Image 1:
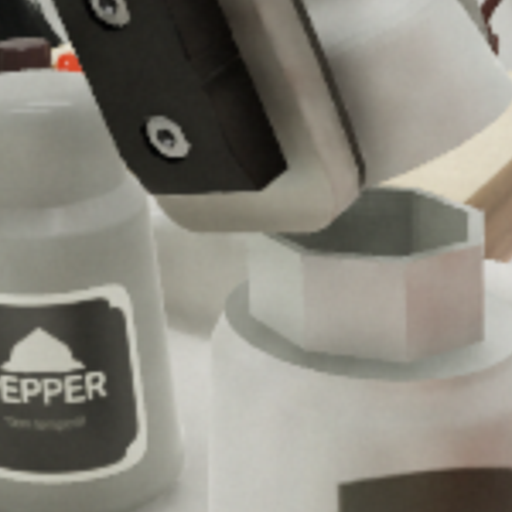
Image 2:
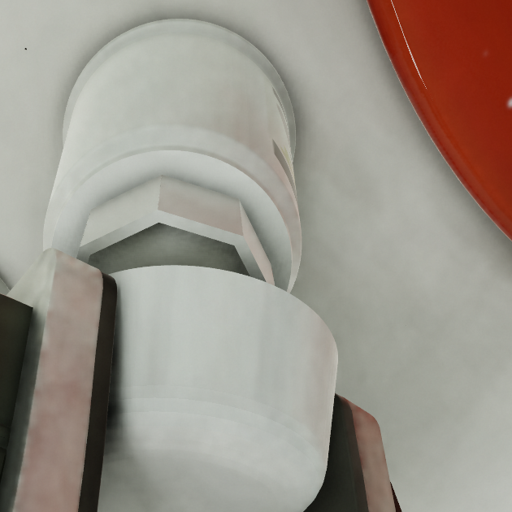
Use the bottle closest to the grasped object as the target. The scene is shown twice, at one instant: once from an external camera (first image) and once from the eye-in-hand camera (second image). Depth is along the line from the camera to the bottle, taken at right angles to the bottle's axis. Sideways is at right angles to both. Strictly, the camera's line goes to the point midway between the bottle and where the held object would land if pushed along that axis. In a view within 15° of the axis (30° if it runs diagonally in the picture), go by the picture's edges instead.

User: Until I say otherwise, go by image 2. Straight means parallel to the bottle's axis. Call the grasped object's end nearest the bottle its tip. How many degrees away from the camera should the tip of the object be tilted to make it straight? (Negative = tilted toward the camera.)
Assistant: 23°
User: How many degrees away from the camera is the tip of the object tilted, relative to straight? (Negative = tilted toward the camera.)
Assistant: -23°
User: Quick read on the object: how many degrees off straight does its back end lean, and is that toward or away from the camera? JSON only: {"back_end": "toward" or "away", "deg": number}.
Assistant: {"back_end": "away", "deg": 23}
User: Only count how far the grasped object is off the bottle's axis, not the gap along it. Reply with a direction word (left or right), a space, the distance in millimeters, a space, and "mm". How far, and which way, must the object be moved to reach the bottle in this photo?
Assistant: left 2.4 mm
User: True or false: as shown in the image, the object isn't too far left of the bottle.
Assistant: True
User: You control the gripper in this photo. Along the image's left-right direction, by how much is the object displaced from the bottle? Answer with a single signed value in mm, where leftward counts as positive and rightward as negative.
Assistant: -2.4 mm
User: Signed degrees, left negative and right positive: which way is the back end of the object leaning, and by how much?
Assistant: -2°
